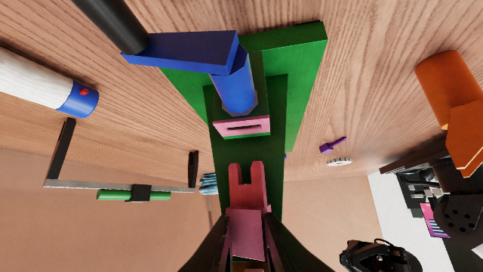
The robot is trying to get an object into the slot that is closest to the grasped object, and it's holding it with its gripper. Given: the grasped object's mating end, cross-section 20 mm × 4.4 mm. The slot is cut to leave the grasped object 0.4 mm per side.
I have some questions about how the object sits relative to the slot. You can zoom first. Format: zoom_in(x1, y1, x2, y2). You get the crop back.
zoom_in(130, 32, 370, 272)
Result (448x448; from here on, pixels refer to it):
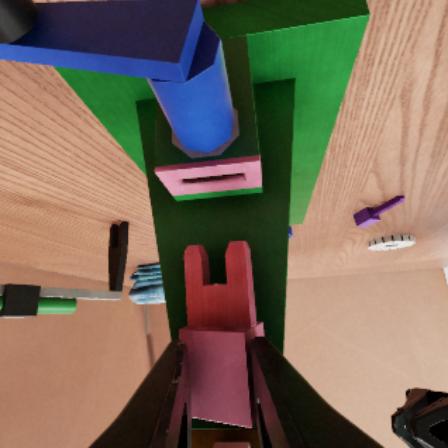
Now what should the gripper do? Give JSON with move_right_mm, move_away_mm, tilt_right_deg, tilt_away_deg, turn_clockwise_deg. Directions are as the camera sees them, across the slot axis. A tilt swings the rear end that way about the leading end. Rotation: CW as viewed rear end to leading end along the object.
{"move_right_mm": -0.2, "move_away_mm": 1.7, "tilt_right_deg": -1, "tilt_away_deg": -10, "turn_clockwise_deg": 20}
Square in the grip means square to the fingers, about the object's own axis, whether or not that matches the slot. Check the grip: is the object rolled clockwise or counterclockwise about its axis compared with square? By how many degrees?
Counterclockwise, 28.1°
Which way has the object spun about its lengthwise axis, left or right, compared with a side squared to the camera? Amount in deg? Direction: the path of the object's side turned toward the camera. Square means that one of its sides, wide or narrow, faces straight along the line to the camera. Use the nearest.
Left, 27.3°
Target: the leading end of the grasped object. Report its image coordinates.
[215, 243]
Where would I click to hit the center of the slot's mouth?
[211, 180]
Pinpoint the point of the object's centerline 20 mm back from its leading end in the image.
[220, 314]
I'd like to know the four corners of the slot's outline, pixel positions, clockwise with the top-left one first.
[178, 180], [243, 173], [244, 180], [182, 186]
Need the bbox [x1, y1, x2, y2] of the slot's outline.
[178, 173, 244, 186]
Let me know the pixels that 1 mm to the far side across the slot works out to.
1.2
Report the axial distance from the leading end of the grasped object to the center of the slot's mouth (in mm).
21.1 mm
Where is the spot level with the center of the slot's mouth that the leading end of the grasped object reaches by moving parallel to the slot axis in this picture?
[212, 178]
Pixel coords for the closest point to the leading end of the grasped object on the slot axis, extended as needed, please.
[214, 244]
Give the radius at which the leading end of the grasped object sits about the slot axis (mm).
1.8 mm
